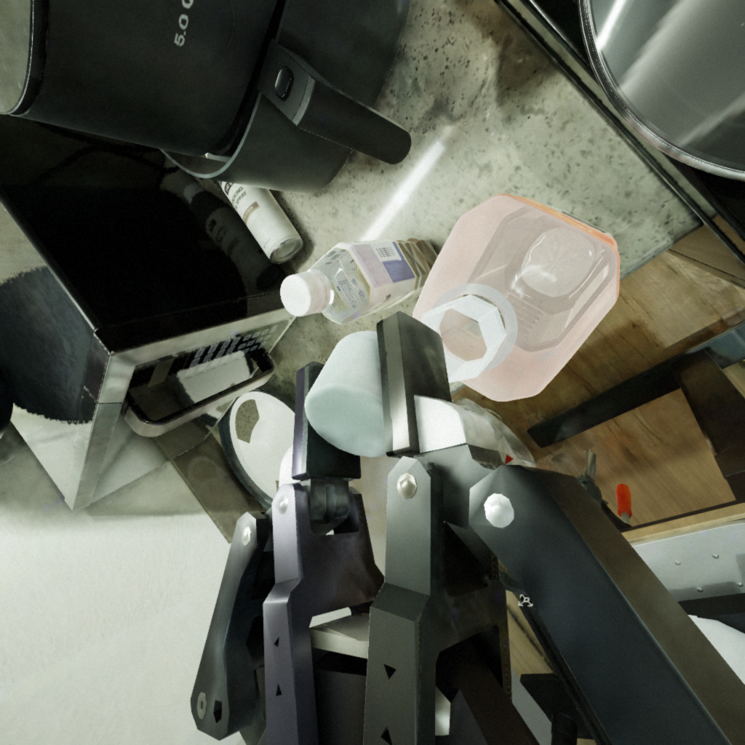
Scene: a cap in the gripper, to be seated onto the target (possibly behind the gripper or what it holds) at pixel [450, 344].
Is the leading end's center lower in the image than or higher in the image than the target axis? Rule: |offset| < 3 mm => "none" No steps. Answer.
Lower
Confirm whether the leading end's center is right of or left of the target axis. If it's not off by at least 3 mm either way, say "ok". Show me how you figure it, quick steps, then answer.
Leading end at (377,371), target at (450,344)
Gap along the axis ≈ 14.7 mm
Pushed straight on, it lands at (398,357)
Its miss has a component of 50.5 px left
Scale that way ≈ 2.77 px/mm
Offset = 50.5 / 2.77 = 18.2 mm
Answer: Left
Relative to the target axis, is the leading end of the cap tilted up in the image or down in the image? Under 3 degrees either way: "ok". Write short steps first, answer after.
Leading end at (377,371)
20 mm back along its center line: (357,417)
If it were straight, that would be at (341,394)
The difference has a component of 21.0 px down in the image
At about 3.15 px/mm, that's 21.0 / 3.15 = 6.7 mm
Its back end leans asin(6.7 / 20) = 20° that way, so its leading end points up in the image
Answer: Up
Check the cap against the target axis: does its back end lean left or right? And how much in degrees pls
Right, 12 degrees
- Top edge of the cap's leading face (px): (372,330)
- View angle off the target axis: 25 degrees
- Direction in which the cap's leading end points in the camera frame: [0.30, -0.65, 0.70]
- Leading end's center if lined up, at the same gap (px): (432,358)
